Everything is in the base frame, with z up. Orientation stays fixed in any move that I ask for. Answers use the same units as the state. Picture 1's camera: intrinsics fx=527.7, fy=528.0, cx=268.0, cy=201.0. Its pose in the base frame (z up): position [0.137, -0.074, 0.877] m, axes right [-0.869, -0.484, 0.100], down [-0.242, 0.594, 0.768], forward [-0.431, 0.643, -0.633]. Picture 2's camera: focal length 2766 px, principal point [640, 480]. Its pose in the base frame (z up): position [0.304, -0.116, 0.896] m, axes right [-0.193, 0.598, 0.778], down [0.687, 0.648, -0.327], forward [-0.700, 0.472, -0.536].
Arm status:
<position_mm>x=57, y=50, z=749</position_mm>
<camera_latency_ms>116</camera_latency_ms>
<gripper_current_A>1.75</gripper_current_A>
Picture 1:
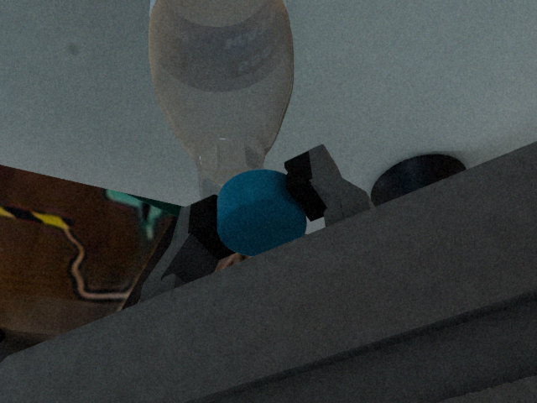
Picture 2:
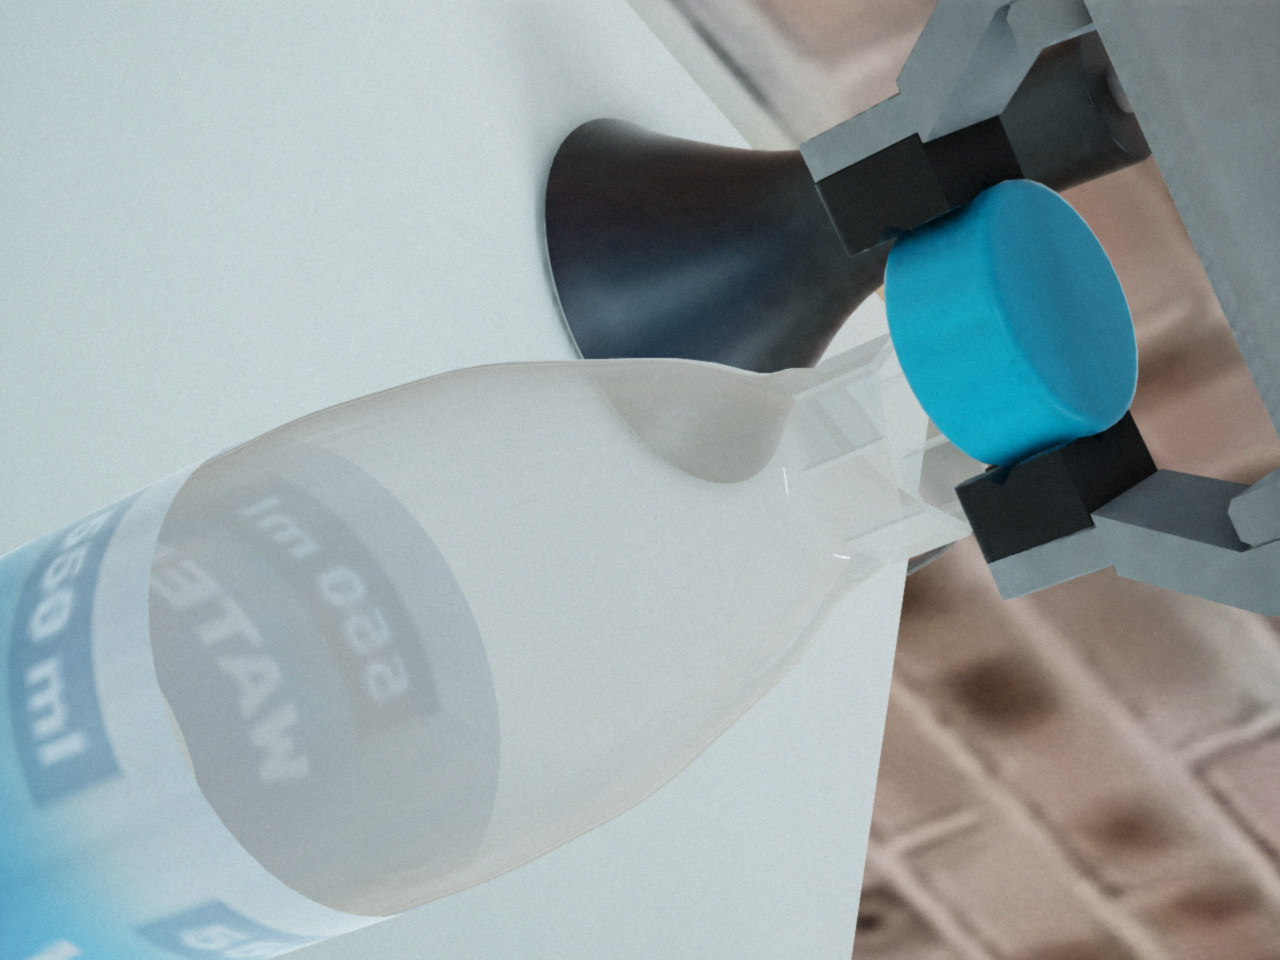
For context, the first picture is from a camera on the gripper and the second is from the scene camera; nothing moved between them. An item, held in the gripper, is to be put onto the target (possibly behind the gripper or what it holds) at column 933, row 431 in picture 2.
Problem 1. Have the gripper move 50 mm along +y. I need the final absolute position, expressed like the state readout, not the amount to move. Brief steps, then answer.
Now at x=57, y=50, z=749
Move by x=0, y=50, z=0
x: 57 + 0 = 57
y: 50 + 50 = 100
z: 749 + 0 = 749
Answer: x=57, y=100, z=749
